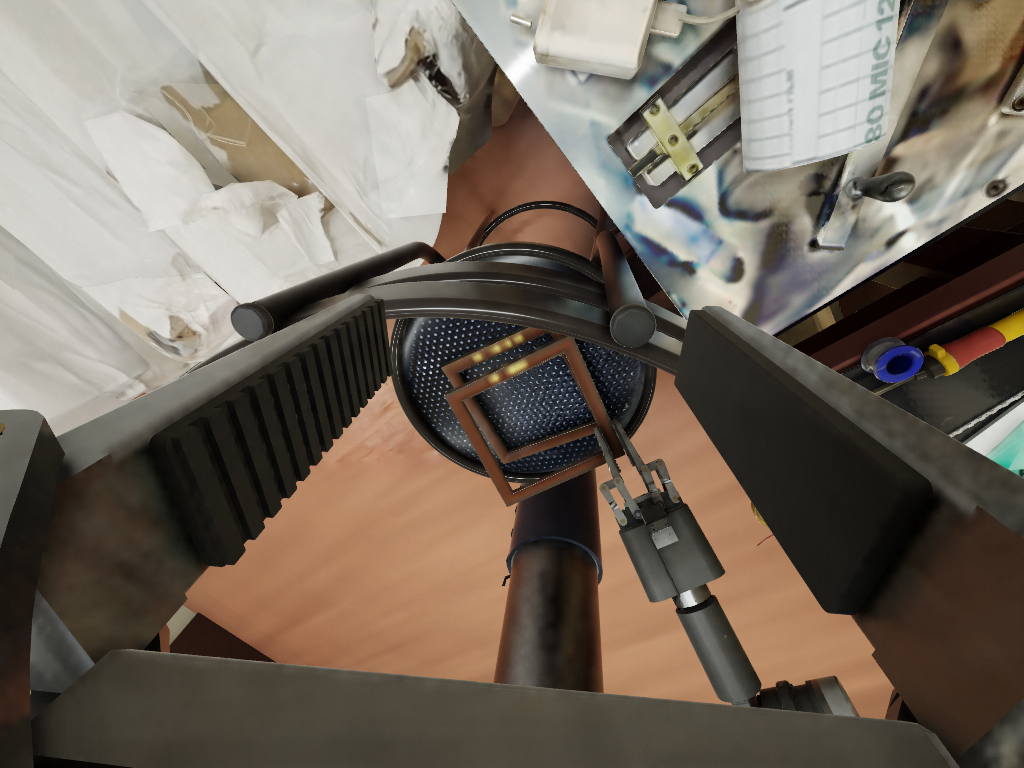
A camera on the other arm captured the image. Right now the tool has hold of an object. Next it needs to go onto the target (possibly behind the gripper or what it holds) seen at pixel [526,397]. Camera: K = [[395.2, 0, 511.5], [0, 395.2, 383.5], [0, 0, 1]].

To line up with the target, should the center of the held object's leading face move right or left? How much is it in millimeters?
left, 18.9 mm

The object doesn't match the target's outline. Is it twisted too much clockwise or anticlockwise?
clockwise

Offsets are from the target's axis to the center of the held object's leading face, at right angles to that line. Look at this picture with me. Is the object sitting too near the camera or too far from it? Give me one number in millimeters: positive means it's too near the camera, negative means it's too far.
-13.5 mm

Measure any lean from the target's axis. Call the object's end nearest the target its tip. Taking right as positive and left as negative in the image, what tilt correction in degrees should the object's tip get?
8.0°

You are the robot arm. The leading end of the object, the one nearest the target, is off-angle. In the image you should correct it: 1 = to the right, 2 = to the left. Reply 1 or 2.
1

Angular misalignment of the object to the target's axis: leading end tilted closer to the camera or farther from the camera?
farther

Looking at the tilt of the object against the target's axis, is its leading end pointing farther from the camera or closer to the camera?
farther

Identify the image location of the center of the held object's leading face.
(536, 422)

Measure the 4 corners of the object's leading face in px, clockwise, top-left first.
(445, 392), (570, 332), (622, 449), (506, 501)

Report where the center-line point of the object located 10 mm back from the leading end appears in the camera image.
(537, 424)

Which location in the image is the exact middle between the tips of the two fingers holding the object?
(605, 426)

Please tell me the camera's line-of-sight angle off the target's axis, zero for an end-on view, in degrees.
30.3°

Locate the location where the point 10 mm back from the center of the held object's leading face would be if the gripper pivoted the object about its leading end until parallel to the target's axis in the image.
(536, 426)

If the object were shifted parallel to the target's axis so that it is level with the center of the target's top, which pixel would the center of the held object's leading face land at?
(538, 408)
